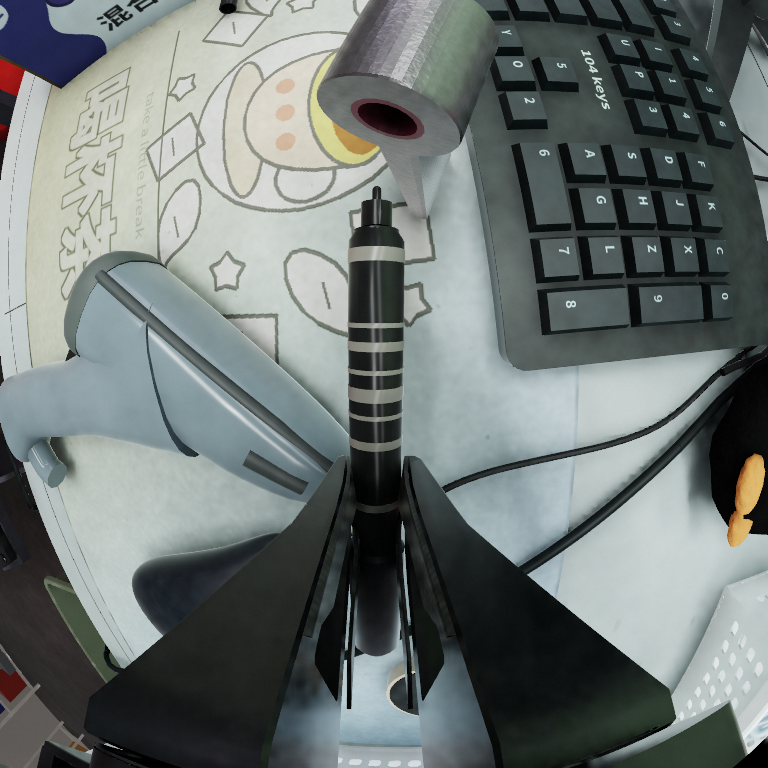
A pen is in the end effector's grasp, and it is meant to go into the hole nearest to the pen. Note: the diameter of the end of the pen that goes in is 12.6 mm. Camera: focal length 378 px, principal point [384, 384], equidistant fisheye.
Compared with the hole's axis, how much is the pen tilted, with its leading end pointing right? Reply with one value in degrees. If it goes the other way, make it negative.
-19
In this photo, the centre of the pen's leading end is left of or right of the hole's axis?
Right
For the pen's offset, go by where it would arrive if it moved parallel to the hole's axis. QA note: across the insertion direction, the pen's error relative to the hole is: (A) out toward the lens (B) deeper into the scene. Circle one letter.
B
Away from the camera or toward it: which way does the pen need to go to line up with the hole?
toward
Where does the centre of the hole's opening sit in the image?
[387, 120]
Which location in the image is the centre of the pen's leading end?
[376, 186]
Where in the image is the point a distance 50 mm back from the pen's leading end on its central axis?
[375, 404]
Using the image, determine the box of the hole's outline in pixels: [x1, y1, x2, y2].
[357, 102, 417, 135]
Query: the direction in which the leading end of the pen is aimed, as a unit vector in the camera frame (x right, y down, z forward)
[0.01, -0.98, -0.21]
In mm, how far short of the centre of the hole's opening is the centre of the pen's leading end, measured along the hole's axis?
13.1 mm
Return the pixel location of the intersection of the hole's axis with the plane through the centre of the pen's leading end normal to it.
[365, 170]
